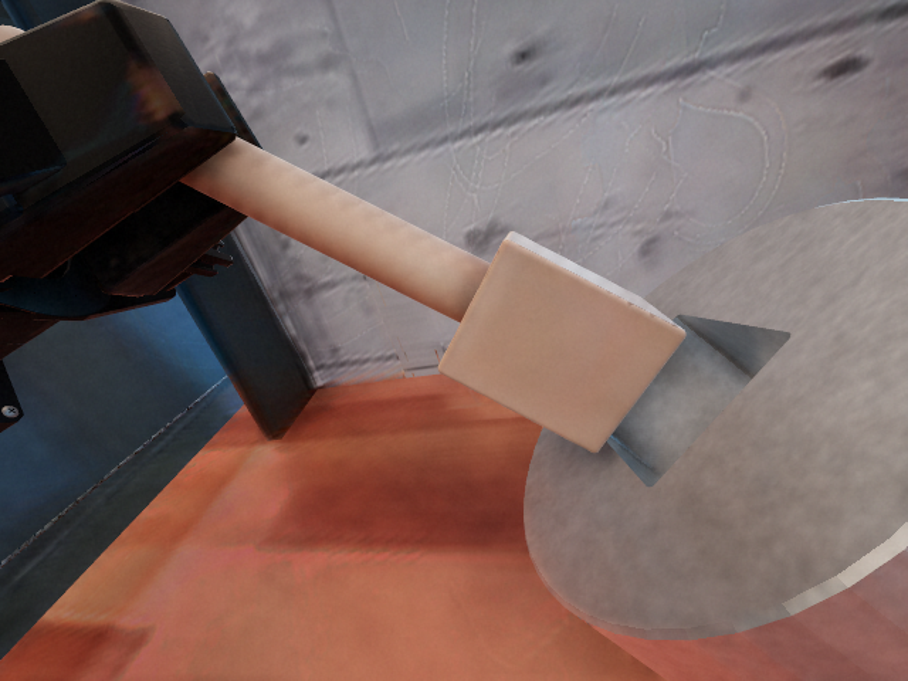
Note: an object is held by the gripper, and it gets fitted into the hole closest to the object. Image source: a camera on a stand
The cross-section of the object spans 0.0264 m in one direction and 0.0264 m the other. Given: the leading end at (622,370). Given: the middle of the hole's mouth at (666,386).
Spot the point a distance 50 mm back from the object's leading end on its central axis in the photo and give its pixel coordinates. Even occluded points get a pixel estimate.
(400,254)
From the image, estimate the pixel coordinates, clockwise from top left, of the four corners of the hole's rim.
(678,313), (794,333), (649,489), (586,419)
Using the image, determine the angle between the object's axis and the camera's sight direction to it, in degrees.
68 deg
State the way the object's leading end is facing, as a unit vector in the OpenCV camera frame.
[0.89, 0.46, -0.01]
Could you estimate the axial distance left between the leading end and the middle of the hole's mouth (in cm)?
0.5 cm
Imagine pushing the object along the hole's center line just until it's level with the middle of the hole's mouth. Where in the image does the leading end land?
(641,385)
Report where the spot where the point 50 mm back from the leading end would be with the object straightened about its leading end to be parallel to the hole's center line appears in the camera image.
(422,211)
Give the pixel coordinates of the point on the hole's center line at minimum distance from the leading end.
(645,369)
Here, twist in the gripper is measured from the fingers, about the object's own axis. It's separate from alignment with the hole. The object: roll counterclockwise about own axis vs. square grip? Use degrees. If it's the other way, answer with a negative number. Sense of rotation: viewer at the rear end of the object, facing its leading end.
-18
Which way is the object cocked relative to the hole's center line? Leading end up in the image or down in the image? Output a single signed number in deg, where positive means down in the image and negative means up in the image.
-11
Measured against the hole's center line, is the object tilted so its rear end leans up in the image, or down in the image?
down
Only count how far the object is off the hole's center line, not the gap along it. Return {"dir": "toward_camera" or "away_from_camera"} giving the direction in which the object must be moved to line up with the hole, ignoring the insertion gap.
{"dir": "toward_camera"}
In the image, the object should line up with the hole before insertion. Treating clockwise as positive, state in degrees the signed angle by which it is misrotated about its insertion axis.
+13°
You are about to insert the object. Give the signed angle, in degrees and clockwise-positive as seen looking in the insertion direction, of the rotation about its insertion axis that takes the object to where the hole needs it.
-13°
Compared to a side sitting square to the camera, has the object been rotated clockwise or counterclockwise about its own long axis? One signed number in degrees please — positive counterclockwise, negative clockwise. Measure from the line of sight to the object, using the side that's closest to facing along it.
-13
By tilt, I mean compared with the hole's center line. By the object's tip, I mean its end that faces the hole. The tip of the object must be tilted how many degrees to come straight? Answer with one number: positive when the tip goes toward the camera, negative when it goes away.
-3°
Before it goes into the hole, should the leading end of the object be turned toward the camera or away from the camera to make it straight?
away
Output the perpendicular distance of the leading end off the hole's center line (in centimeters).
0.7 cm
